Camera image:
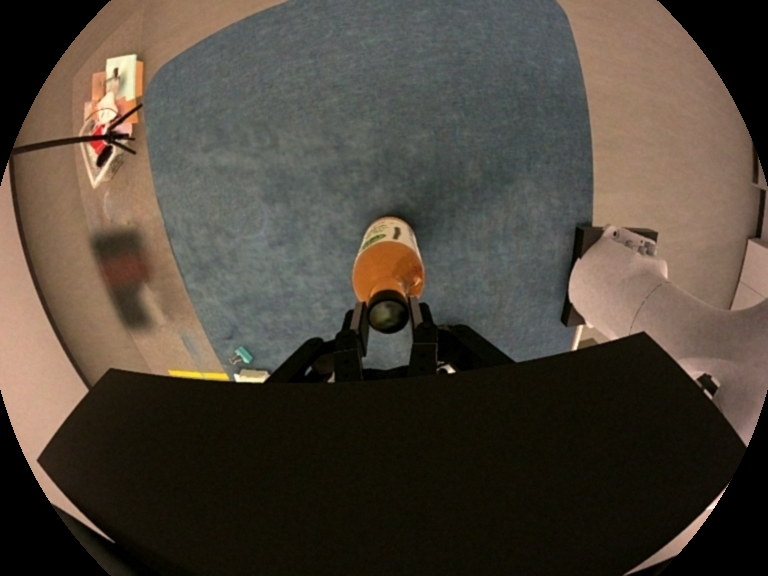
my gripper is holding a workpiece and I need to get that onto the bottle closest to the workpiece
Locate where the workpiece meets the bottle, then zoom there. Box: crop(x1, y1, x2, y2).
crop(340, 250, 440, 350)
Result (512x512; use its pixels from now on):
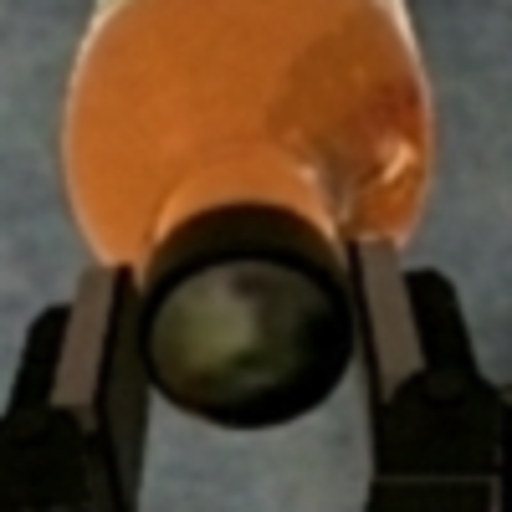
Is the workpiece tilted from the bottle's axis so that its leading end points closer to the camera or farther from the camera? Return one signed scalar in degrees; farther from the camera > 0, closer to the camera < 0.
-1
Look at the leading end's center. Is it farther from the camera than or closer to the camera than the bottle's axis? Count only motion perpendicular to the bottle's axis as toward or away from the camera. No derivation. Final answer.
Farther
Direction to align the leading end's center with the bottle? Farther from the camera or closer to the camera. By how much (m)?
Closer, 0.0017 m
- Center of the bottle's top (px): [243, 275]
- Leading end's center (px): [245, 291]
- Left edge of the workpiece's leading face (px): [140, 288]
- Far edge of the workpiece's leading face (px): [242, 379]
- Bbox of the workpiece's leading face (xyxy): [141, 198, 348, 380]
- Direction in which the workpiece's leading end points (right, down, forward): [0.03, -0.43, 0.90]
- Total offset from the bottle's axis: 0.0017 m
